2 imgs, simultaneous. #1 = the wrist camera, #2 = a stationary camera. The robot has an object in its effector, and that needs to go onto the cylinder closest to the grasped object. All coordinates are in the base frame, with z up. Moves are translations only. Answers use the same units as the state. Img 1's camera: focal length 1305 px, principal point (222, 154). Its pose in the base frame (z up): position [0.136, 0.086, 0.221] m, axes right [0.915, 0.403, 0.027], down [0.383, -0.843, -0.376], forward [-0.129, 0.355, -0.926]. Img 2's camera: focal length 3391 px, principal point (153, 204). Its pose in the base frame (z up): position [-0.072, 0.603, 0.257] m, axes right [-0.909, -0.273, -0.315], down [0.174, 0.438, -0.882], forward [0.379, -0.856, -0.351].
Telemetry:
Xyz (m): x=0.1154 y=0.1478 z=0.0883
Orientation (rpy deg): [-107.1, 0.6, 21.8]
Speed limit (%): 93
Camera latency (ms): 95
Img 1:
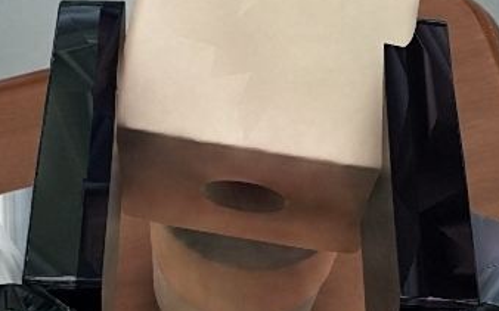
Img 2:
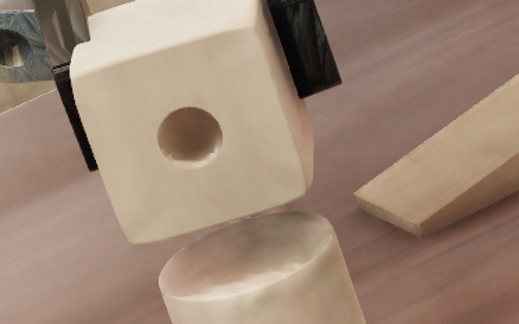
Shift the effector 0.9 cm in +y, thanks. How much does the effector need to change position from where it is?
x=0.0000 y=0.0090 z=0.0000
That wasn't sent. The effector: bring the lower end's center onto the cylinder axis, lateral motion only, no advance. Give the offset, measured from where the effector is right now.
x=0.0000 y=0.0003 z=0.0000
